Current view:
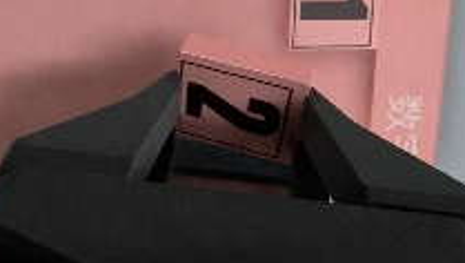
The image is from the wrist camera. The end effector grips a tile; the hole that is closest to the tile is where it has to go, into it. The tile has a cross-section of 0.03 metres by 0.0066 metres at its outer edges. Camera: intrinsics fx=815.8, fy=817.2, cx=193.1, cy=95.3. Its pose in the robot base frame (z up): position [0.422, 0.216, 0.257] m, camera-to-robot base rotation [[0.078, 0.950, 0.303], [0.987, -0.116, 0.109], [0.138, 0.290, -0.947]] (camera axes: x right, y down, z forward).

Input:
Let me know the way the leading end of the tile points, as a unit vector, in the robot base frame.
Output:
[0.84, -0.05, -0.54]

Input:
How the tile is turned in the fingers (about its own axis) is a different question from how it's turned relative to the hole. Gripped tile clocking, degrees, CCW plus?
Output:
-11°

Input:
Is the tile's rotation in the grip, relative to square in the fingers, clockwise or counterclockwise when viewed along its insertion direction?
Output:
Clockwise

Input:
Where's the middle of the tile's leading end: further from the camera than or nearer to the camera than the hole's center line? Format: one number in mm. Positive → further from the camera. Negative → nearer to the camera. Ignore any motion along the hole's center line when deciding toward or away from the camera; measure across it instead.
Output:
2

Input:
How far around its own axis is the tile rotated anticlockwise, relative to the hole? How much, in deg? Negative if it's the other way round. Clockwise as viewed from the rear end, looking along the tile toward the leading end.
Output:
-11

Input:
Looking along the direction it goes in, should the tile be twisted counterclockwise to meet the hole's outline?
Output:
Yes.

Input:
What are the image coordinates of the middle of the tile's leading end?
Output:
x=234, y=139

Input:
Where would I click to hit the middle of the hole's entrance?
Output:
x=229, y=162

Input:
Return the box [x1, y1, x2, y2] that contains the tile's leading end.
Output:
[173, 114, 295, 165]

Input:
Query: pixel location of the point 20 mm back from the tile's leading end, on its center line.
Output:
x=243, y=86

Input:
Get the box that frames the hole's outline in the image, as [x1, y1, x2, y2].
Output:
[159, 136, 297, 188]

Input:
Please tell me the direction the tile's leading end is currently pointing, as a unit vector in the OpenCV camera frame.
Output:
[-0.06, 0.65, 0.76]

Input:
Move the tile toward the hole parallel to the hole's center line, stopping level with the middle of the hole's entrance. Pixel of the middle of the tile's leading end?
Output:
x=232, y=155

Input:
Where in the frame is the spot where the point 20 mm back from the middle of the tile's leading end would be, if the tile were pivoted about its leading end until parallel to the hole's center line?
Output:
x=243, y=87

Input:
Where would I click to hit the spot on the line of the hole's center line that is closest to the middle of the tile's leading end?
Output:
x=232, y=146
